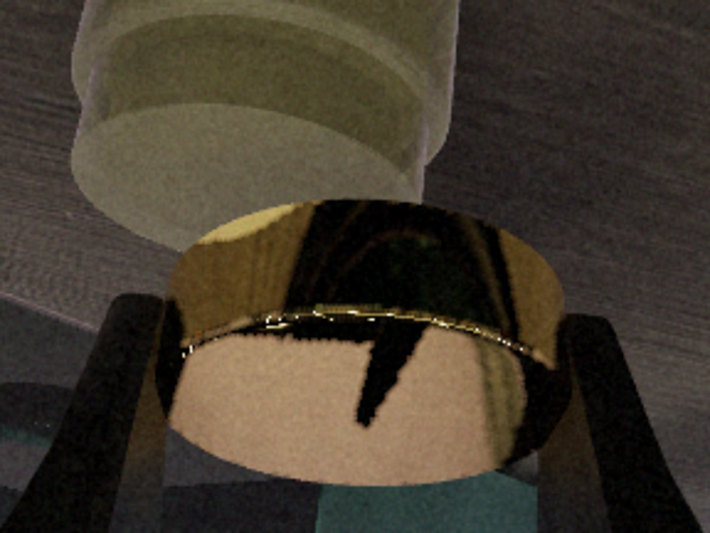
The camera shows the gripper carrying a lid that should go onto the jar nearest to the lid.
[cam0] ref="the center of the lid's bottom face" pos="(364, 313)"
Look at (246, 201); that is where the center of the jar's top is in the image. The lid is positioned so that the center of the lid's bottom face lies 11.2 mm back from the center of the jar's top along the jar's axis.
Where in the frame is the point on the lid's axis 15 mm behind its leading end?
(360, 411)
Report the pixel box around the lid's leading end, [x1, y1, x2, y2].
[167, 197, 562, 395]
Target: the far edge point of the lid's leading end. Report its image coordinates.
(345, 394)
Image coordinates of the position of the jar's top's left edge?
(71, 176)
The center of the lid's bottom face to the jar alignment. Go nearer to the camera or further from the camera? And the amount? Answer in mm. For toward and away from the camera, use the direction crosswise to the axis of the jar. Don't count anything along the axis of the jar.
nearer, 7.6 mm
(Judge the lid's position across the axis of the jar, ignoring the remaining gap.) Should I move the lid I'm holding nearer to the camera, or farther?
I should move it nearer.
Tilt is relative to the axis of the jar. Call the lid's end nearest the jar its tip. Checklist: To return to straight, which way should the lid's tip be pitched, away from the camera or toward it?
The tip should be pitched 9.4° toward the camera.
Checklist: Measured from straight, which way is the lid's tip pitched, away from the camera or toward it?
The tip is pitched 9.4° away from the camera.
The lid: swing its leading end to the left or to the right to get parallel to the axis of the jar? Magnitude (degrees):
right, 3.1 deg
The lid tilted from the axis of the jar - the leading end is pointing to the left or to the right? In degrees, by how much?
left, 3.1 deg
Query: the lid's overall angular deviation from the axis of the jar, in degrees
9.9 deg
